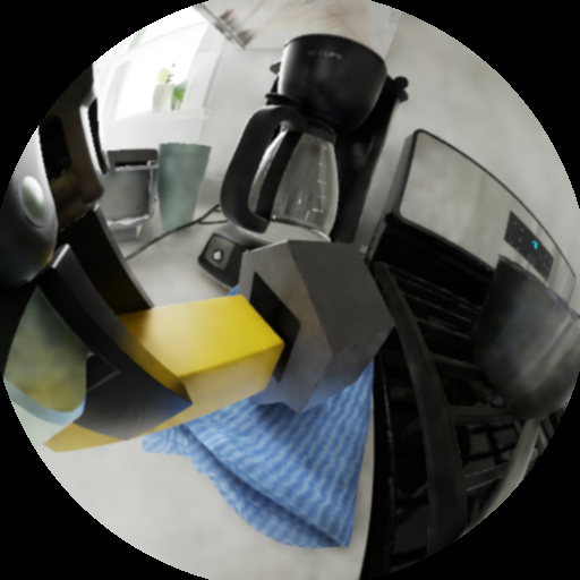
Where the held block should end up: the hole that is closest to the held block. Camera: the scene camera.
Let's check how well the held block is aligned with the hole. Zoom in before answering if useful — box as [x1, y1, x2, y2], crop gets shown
[110, 180, 360, 430]
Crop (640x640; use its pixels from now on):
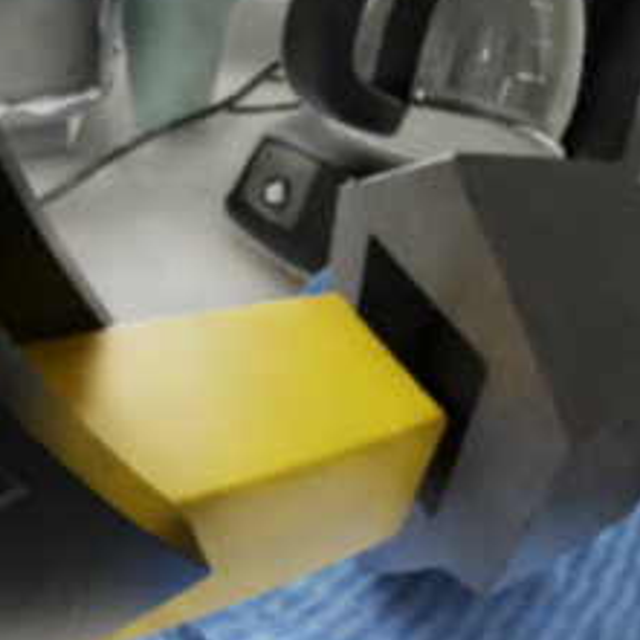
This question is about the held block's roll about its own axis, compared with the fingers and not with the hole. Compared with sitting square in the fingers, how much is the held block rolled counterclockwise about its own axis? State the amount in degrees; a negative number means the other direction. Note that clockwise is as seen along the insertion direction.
-2
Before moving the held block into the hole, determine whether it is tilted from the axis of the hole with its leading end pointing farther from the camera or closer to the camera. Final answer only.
Farther
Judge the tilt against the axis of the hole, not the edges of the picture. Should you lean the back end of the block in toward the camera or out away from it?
away
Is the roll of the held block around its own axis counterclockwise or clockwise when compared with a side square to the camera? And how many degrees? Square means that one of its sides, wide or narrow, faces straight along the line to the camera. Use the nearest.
Counterclockwise, 35 degrees
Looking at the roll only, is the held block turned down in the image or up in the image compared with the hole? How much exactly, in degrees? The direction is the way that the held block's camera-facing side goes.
Down, 2 degrees
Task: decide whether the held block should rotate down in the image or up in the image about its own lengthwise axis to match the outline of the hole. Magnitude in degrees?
Up, 2 degrees
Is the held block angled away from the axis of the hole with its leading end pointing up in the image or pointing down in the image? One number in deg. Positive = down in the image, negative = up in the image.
-3
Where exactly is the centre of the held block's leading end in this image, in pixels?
(367, 417)
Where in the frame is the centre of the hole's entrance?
(399, 378)
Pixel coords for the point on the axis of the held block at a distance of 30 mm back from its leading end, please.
(164, 476)
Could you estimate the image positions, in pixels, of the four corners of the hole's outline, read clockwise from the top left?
(369, 230), (489, 365), (433, 523), (346, 385)
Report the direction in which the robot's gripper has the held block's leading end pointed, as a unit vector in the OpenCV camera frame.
[0.72, -0.11, 0.69]
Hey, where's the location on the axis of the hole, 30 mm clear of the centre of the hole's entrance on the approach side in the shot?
(195, 420)
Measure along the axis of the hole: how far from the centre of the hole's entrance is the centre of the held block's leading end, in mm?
5.9 mm
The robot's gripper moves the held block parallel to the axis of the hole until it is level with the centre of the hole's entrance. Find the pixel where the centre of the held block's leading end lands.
(403, 408)
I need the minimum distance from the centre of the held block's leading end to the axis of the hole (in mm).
4.6 mm
